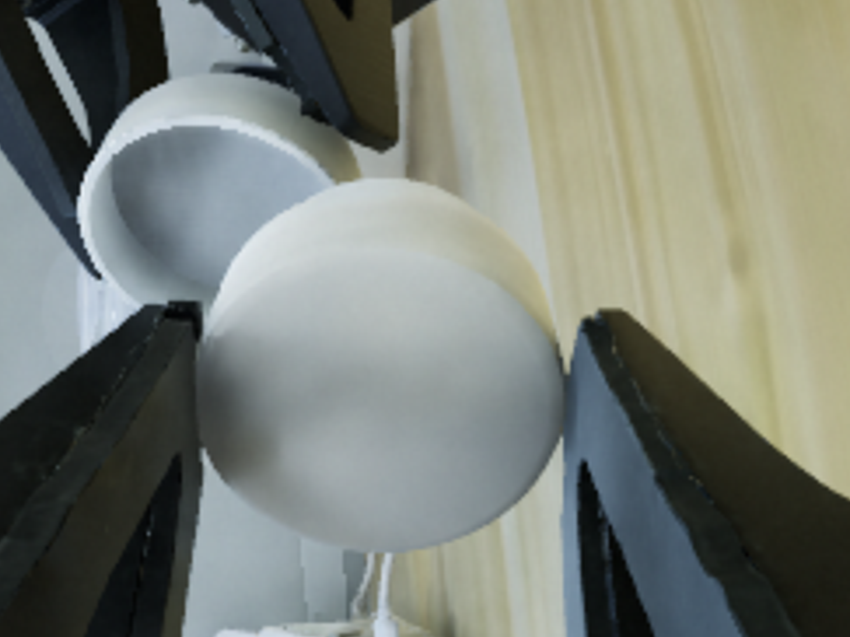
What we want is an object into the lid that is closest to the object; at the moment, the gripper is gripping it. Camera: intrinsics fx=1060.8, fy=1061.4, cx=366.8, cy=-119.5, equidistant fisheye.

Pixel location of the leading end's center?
[385, 300]
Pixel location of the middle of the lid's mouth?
[215, 239]
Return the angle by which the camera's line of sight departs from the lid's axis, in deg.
39
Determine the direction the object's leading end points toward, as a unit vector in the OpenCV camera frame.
[0.05, -0.06, 1.00]
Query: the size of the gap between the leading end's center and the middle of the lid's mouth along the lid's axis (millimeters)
8.1
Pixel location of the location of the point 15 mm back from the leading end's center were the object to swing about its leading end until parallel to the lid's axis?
[375, 396]
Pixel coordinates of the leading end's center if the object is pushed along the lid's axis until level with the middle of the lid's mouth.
[389, 256]
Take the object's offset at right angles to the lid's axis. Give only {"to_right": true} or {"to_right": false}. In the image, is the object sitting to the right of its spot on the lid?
{"to_right": true}
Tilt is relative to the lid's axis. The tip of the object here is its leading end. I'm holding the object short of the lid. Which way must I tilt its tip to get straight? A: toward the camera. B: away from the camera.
A
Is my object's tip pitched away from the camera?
Yes.
